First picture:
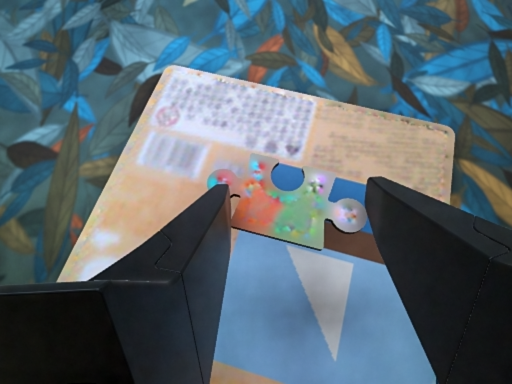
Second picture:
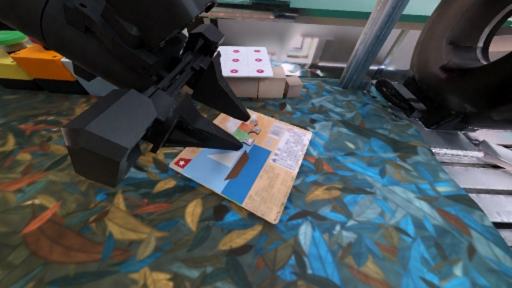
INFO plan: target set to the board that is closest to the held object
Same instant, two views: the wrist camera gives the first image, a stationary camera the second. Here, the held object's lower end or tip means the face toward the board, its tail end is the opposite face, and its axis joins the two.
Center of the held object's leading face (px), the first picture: (284, 201)
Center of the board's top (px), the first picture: (264, 229)
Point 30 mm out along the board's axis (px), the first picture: (265, 201)
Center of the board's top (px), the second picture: (247, 147)
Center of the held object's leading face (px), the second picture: (246, 134)
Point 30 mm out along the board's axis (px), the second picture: (248, 132)
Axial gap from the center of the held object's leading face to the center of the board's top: 32.9 mm
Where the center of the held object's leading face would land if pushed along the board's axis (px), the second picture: (246, 150)
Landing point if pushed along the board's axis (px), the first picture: (279, 231)
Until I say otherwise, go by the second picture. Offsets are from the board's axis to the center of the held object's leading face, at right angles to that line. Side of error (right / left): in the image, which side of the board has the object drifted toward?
Left
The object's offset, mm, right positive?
-2.4 mm
